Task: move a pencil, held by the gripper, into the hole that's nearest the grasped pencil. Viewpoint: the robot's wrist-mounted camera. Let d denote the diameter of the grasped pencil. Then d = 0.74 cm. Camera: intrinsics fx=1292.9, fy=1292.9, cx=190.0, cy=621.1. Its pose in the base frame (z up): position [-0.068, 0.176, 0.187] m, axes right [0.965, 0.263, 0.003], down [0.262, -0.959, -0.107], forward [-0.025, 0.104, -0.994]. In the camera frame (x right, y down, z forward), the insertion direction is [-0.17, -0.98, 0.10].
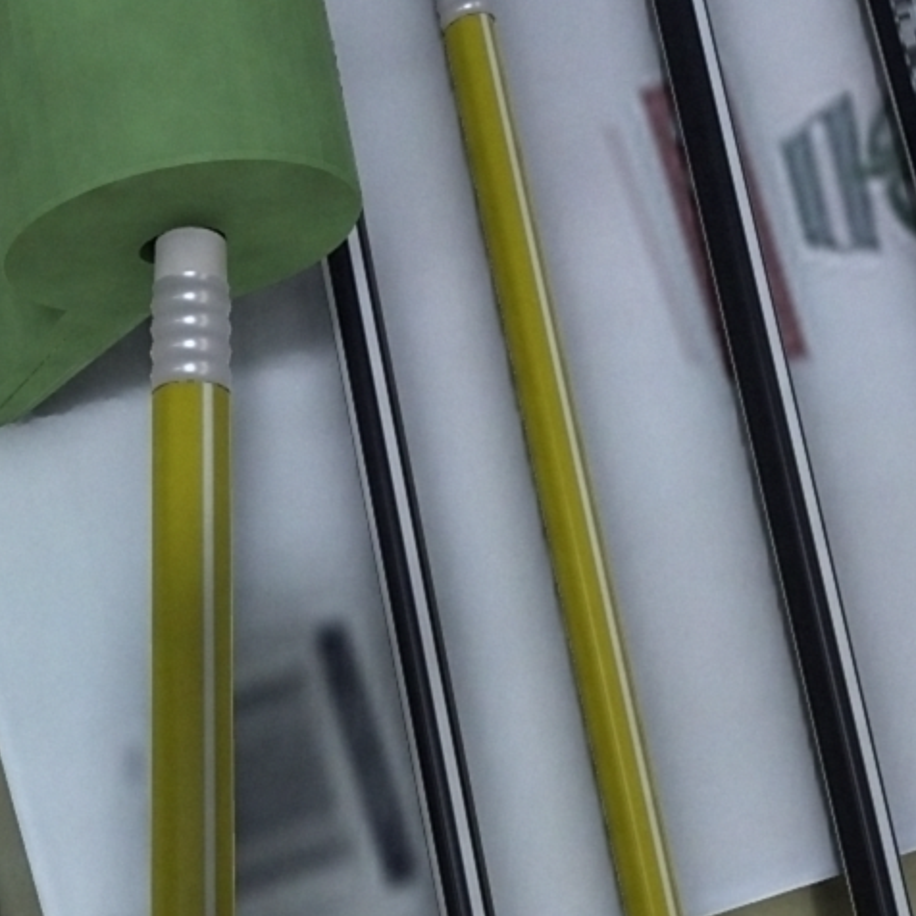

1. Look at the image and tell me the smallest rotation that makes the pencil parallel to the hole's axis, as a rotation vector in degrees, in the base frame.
[3, 1, 10]

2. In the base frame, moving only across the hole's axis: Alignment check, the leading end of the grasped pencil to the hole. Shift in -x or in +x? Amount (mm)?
-x, 0.5 mm

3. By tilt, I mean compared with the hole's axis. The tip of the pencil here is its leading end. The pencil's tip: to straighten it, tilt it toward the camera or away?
Toward, by 4°.

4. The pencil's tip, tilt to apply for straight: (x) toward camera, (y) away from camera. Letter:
x

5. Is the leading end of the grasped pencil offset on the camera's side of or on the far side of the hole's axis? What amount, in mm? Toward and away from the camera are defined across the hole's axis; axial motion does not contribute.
Camera's side, 4.2 mm

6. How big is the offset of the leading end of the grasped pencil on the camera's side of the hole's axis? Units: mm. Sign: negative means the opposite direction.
+4.2

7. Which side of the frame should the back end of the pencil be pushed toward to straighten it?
Right

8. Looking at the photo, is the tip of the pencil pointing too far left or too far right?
It's pointing too far right.

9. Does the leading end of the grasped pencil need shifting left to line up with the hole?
Yes

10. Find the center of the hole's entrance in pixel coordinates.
(182, 246)

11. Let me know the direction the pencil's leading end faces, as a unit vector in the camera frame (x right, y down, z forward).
[0.00, -0.99, 0.17]

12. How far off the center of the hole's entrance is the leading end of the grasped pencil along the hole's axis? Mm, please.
1.1 mm

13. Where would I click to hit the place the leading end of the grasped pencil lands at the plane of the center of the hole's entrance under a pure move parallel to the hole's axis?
(188, 227)
